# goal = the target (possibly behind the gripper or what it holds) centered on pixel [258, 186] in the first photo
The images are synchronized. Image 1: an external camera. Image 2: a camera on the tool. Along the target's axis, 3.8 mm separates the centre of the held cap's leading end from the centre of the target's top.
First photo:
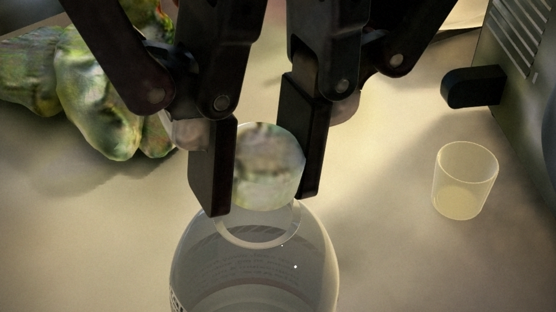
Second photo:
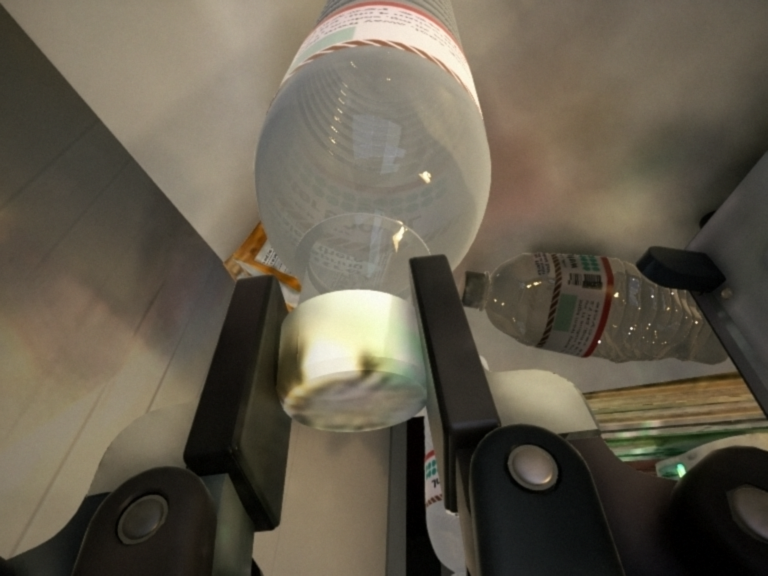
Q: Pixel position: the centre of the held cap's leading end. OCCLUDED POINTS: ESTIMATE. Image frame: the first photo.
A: [257, 178]
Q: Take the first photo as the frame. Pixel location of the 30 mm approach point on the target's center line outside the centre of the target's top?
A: [260, 117]
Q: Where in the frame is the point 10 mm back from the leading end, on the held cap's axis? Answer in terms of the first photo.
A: [262, 157]
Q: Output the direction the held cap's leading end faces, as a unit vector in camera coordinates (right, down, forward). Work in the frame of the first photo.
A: [-0.18, 0.68, 0.71]
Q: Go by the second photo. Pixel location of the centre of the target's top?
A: [358, 319]
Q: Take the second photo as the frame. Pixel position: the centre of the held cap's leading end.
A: [353, 334]
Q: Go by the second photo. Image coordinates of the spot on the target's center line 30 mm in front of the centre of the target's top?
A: [341, 476]
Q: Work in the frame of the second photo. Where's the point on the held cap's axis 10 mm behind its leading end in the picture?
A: [355, 383]
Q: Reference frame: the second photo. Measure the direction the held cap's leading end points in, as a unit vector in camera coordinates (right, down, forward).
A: [-0.08, -0.77, 0.63]
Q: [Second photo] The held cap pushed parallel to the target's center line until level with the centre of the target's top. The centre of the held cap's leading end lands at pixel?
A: [355, 319]
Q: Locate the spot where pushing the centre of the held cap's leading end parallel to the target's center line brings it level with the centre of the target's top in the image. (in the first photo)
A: [256, 186]
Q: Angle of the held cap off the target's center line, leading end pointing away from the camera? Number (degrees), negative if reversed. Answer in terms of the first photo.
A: +2
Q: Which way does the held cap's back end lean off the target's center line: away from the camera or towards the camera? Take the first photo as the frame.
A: towards
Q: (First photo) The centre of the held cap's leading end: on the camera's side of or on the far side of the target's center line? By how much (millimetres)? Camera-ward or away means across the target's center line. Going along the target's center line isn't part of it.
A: 0.3 mm to the camera's side
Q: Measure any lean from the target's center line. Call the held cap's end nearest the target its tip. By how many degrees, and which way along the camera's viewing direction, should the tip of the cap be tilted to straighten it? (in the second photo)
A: 4° away from the camera
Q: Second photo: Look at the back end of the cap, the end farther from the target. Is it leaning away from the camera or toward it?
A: Away
